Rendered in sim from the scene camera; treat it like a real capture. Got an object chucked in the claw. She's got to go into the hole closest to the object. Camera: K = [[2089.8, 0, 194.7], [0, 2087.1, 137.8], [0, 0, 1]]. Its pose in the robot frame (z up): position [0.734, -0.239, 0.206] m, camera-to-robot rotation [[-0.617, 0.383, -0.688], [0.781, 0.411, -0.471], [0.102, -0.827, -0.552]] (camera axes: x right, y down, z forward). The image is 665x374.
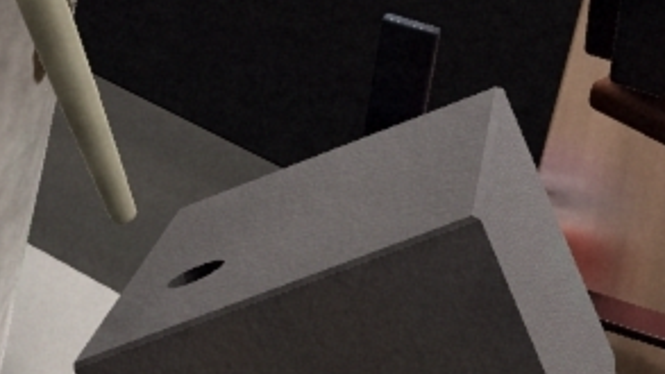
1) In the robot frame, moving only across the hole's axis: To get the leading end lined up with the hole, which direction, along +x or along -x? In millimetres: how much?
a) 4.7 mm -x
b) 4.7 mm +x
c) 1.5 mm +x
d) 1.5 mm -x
a

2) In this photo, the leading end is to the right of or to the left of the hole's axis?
Left

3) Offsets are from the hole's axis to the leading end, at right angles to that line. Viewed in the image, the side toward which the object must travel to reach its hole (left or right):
Right

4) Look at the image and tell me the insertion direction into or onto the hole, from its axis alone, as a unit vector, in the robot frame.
[0.00, 0.61, -0.79]

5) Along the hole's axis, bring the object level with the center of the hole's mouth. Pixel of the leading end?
(159,295)

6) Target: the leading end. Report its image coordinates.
(125,220)

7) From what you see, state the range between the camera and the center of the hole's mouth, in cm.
21.7 cm

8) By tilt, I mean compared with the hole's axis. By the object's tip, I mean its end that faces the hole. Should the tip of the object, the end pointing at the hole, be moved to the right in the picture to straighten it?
Yes

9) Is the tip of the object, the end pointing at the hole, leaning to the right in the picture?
No

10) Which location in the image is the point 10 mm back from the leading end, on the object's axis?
(91,130)

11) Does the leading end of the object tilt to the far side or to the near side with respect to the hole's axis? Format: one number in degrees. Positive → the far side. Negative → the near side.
7

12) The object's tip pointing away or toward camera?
away

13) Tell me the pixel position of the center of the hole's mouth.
(195,274)

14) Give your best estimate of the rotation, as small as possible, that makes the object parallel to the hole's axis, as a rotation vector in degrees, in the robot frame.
[7, -1, -1]

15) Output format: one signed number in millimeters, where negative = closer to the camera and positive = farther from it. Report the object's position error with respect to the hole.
-2.2

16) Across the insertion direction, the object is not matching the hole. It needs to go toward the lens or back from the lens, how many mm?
Back from the lens, 2.2 mm.
